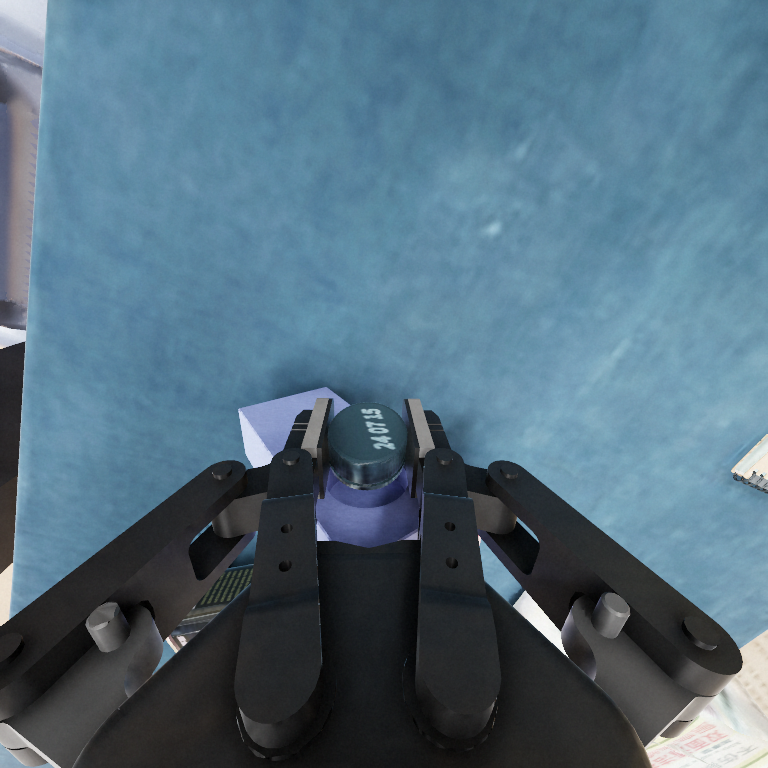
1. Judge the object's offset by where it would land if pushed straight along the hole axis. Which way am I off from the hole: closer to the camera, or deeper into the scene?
Deeper into the scene.
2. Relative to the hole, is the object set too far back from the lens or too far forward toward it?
Too far back from the lens, 1.6 mm.
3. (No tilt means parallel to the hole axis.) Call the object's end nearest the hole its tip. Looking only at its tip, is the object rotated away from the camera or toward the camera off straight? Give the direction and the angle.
Away from the camera, 21°
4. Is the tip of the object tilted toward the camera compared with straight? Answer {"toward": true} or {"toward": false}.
{"toward": false}
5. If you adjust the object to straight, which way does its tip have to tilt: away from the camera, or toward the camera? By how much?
Toward the camera, 21 degrees
